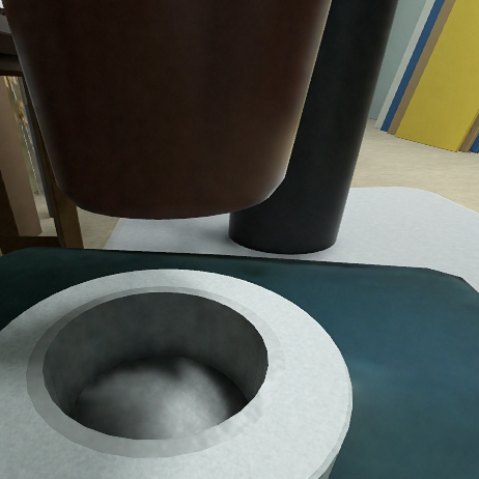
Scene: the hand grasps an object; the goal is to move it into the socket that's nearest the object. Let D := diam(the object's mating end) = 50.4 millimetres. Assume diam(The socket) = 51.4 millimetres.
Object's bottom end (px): (169,188)
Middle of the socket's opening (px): (154,346)
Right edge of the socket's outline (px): (264,341)
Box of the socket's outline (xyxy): [43, 291, 267, 439]
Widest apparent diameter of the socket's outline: 225 px
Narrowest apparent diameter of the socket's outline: 146 px
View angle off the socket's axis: 51°
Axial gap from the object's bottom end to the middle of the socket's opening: 33 mm
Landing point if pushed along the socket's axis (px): (173,314)
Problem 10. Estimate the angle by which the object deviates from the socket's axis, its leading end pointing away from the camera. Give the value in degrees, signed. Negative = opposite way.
0
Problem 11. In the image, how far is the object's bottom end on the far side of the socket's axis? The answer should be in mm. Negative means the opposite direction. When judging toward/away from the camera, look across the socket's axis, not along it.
13
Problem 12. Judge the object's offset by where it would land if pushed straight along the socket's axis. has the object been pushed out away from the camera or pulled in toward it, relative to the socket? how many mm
pushed out away from the camera, 13 mm
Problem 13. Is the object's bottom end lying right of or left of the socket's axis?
Right
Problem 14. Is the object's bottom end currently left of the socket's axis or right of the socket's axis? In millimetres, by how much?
Right, 5 mm
